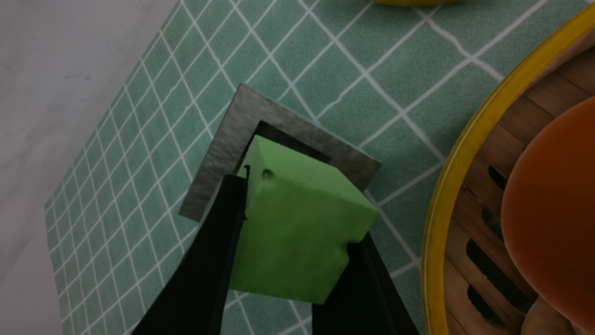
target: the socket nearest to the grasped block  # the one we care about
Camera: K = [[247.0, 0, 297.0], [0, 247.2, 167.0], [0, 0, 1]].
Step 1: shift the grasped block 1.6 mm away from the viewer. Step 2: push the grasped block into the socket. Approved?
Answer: Not yet. Tilt the grasped block's rear end 6.7 deg to the left and 4.3 deg toward the viewer, pivoting on its leading end. Turn it 3.7 deg clockwise, as seen from its rear end. Then make that move, and guide it straight in.
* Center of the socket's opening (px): (278, 174)
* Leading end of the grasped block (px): (279, 192)
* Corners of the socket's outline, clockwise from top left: (260, 119), (332, 158), (293, 222), (222, 191)
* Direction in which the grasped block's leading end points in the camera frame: [-0.24, -0.37, 0.90]
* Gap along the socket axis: 23.6 mm
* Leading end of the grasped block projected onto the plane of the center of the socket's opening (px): (276, 171)
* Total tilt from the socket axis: 8.0 deg
